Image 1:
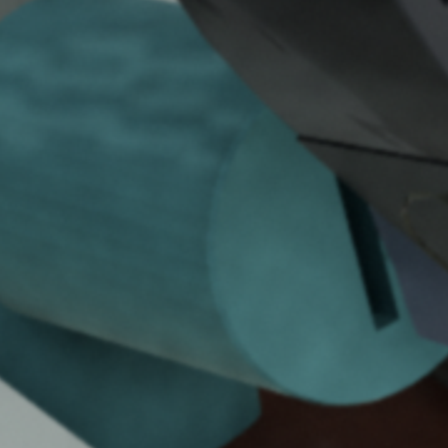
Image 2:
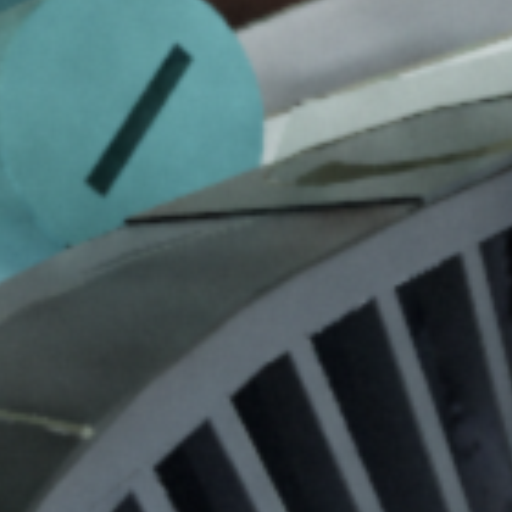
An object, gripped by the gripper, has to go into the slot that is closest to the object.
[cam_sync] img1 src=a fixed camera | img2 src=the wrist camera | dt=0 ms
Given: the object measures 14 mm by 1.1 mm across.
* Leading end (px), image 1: [390, 245]
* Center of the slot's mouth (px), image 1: [362, 228]
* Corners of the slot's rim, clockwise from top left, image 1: [324, 136], [349, 124], [399, 319], [376, 331]
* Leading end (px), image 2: [267, 188]
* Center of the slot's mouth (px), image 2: [140, 118]
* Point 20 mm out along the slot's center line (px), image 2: [278, 81]
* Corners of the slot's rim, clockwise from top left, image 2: [175, 42], [193, 58], [104, 198], [84, 181]
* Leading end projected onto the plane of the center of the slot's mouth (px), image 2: [174, 203]
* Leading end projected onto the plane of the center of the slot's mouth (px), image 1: [274, 215]
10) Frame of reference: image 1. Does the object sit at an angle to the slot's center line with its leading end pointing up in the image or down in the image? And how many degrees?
Up, 2°
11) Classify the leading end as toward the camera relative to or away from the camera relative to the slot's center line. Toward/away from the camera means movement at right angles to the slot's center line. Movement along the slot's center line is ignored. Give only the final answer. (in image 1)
Toward
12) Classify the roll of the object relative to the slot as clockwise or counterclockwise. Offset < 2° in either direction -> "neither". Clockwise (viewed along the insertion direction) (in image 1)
Counterclockwise
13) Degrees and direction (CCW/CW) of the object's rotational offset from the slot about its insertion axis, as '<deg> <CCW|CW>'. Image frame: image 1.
8 CCW
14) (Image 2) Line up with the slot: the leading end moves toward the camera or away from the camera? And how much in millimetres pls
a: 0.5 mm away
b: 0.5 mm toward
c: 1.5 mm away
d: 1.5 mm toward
d
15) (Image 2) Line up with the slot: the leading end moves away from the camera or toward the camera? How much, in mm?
Toward, 1.5 mm
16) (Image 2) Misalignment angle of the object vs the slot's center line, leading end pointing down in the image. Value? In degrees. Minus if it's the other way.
1
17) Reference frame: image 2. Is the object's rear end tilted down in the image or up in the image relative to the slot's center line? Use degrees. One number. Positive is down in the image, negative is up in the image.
-1
